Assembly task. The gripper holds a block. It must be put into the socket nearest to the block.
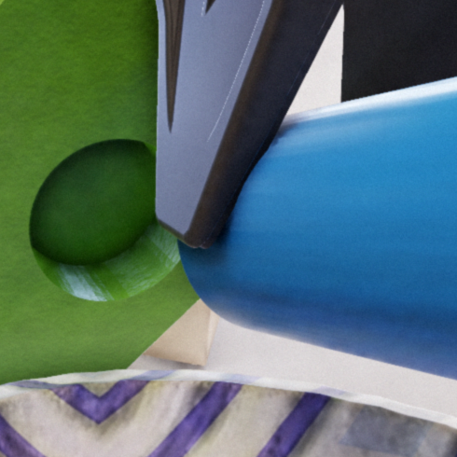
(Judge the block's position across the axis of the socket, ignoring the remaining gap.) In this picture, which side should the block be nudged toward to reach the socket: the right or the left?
It should be nudged toward the left.
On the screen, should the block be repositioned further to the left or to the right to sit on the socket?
It should be repositioned further to the left.
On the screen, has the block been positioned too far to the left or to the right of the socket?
It has been positioned too far to the right.
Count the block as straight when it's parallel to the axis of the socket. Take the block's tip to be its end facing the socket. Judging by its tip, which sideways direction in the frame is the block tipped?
Left
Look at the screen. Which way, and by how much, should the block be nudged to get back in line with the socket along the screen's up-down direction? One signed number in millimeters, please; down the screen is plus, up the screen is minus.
+9 mm
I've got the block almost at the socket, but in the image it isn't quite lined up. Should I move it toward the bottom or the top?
bottom
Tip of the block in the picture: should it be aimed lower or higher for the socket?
higher
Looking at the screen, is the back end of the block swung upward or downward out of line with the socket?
upward
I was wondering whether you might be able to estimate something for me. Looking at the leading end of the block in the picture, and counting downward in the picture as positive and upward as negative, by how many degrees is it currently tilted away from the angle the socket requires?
+18°
